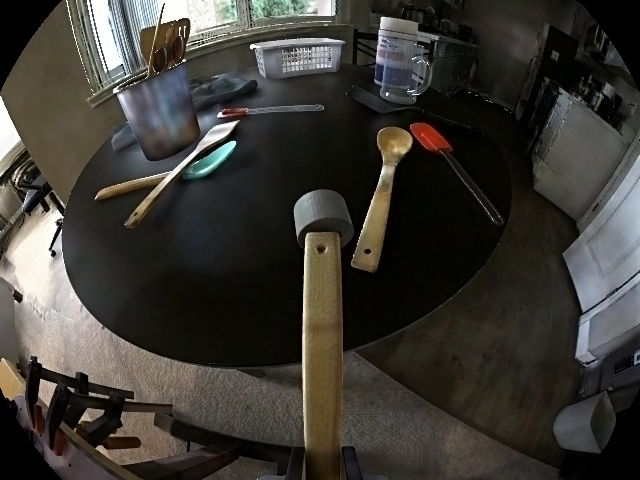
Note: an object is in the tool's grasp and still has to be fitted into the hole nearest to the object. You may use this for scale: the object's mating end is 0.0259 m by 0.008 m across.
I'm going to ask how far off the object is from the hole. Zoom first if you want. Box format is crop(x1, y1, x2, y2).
crop(240, 200, 410, 370)
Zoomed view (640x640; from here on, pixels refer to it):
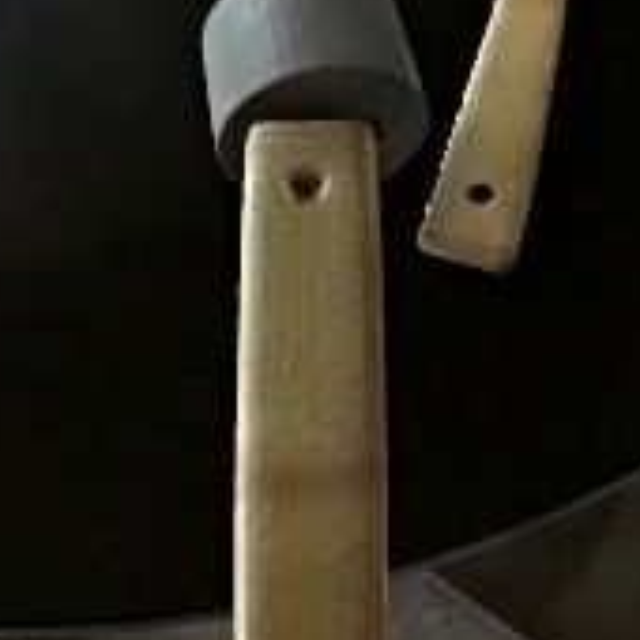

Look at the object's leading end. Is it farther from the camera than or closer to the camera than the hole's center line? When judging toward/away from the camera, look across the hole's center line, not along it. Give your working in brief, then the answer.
Leading end at (310, 128), hole at (324, 139)
Gap along the axis ≈ 6.6 mm
Pushed straight in, it lands at (305, 104)
Its miss has a component of 39.0 px closer to the camera
Scale that way ≈ 2.91 px/mm
Offset = 39.0 / 2.91 = 13.4 mm
So: closer

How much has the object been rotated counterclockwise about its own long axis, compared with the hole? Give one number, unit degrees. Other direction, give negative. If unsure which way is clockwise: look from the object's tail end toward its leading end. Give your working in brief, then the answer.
Across its leading end, its midline runs from (249, 130) to (371, 127)
Matched to the hole, that would run from (249, 131) to (371, 126)
So it's rolled about 1° clockwise
So: -1

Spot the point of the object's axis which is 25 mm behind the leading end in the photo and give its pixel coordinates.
(309, 233)

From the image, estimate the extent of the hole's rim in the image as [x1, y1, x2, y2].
[258, 114, 386, 163]

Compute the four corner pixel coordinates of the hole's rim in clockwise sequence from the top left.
(258, 136), (386, 114), (386, 142), (263, 163)

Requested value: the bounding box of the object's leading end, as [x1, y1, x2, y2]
[249, 116, 371, 140]

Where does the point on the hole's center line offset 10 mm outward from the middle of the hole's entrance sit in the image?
(332, 176)

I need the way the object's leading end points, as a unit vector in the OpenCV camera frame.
[0.01, -0.80, 0.61]

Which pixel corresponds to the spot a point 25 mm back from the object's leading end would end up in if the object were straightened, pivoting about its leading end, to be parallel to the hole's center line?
(332, 232)
